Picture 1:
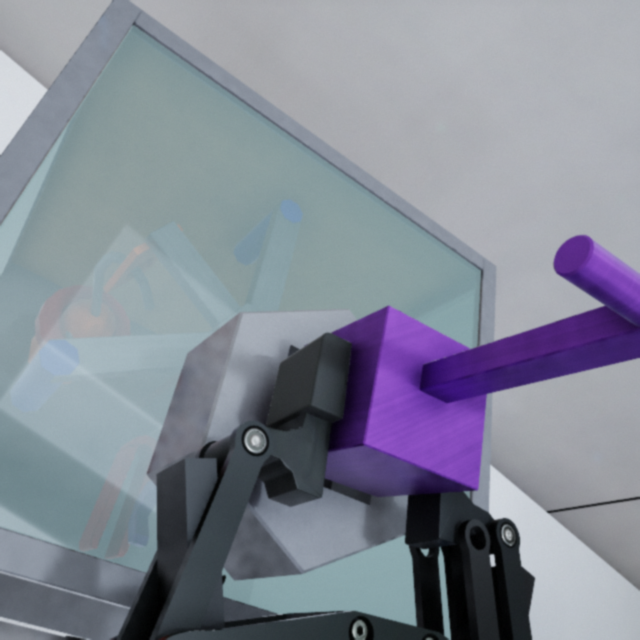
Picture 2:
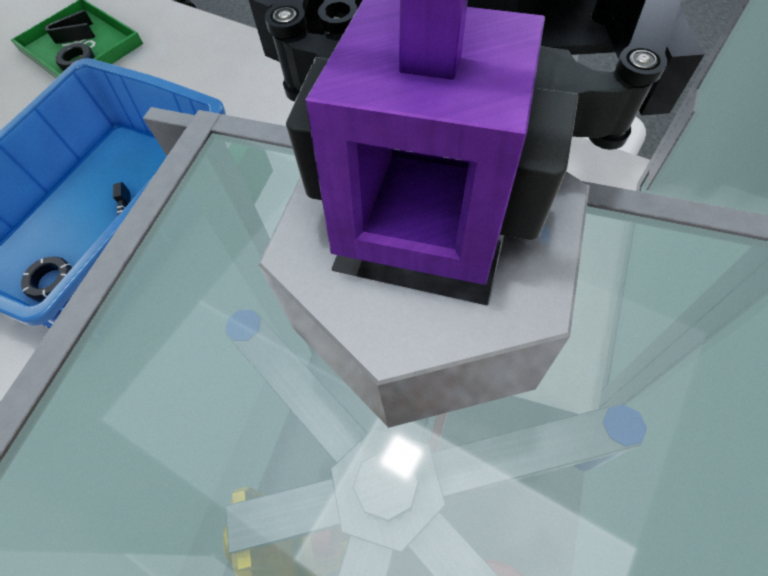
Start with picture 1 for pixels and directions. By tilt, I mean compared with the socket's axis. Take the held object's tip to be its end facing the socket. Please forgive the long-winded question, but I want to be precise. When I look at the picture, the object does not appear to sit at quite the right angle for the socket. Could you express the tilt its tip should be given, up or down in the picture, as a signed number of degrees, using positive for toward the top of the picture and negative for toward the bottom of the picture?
-4.3°
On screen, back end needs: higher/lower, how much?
Higher, 4.3°
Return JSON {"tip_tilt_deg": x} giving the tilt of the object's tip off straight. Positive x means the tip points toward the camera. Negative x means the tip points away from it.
{"tip_tilt_deg": -5.1}
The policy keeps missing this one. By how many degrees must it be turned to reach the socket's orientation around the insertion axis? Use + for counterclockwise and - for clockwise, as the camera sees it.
-1.9°
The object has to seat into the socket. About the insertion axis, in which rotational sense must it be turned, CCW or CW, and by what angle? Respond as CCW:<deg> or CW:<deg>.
CW:1.9
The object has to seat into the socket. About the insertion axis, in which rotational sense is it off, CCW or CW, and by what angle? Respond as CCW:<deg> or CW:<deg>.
CCW:1.9
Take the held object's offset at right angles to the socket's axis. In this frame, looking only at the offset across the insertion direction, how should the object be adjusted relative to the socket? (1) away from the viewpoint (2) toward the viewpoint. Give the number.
2
